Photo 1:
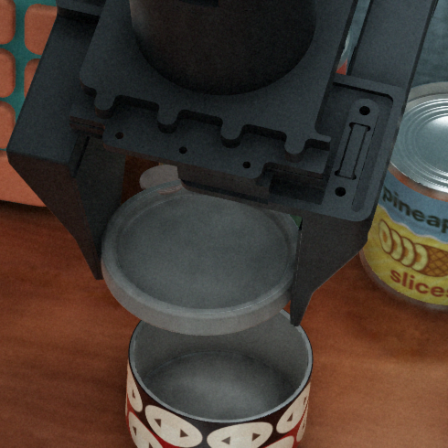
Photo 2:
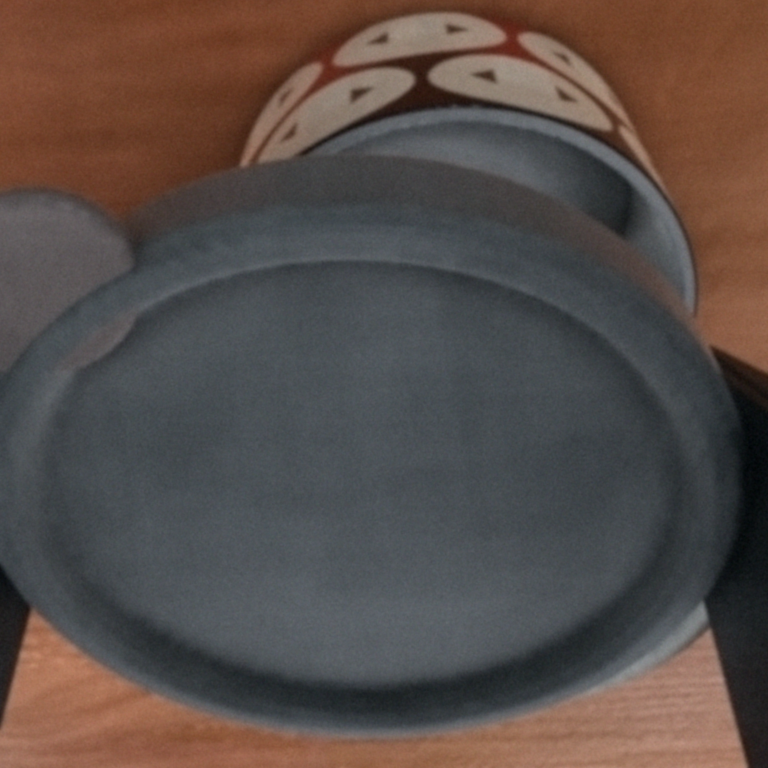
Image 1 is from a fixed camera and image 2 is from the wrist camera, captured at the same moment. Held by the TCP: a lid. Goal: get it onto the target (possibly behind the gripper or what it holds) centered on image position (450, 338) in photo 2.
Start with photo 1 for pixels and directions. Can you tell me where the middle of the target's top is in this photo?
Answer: (221, 354)

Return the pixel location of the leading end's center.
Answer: (202, 264)

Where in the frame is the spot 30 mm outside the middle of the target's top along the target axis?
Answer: (226, 292)

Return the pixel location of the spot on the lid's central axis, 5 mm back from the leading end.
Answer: (202, 253)

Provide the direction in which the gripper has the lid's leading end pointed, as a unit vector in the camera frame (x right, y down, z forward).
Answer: [-0.11, 0.74, 0.67]

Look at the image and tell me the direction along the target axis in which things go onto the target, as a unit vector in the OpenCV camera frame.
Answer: [-0.12, 0.73, 0.67]

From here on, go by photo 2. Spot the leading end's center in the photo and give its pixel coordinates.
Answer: (362, 473)

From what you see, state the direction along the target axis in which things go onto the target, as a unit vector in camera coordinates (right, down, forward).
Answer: [-0.01, -0.64, 0.76]

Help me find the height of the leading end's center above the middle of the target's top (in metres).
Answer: 0.032

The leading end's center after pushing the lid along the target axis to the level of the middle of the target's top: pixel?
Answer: (365, 288)

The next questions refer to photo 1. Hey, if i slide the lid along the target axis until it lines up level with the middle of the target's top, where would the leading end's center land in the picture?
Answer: (197, 330)

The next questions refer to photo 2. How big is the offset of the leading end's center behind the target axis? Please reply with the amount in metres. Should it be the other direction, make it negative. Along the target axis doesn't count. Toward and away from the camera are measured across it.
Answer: -0.009

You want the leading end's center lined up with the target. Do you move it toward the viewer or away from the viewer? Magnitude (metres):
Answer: 0.009 m away

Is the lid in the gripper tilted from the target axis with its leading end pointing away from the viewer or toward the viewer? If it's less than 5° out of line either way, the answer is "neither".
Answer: neither

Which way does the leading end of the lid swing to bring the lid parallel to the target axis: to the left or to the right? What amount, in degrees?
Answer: 1° left
